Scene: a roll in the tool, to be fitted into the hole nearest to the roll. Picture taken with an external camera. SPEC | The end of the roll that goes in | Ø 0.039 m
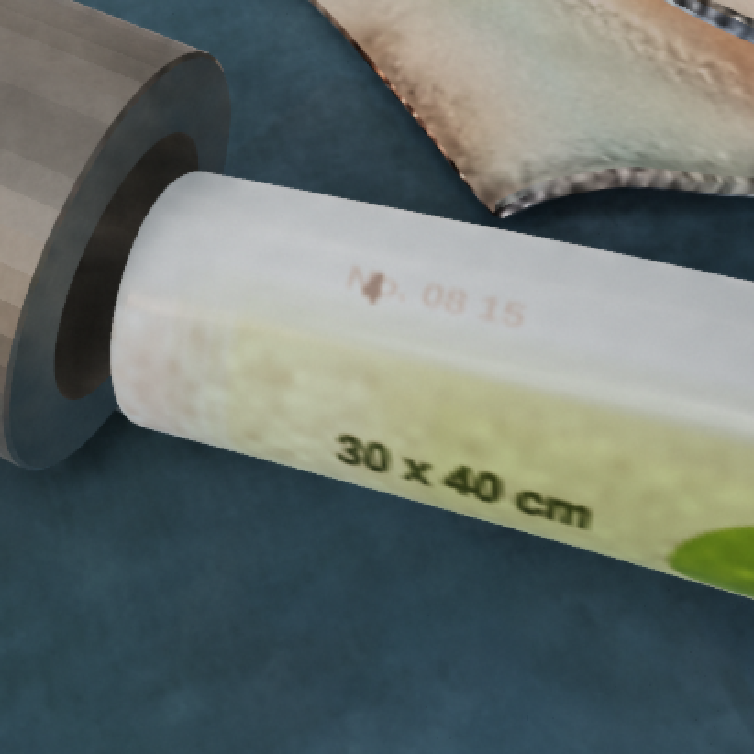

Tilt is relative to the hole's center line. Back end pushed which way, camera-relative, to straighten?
Away from the camera.
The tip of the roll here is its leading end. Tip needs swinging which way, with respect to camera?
Toward the camera.
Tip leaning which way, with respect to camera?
Away from the camera.
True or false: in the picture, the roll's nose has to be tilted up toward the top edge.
True
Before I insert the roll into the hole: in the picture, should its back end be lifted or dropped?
Dropped
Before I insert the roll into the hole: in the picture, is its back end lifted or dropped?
Lifted
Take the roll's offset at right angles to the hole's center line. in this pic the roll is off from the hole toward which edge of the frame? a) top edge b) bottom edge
b
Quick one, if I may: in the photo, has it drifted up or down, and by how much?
Down, 2.0 mm
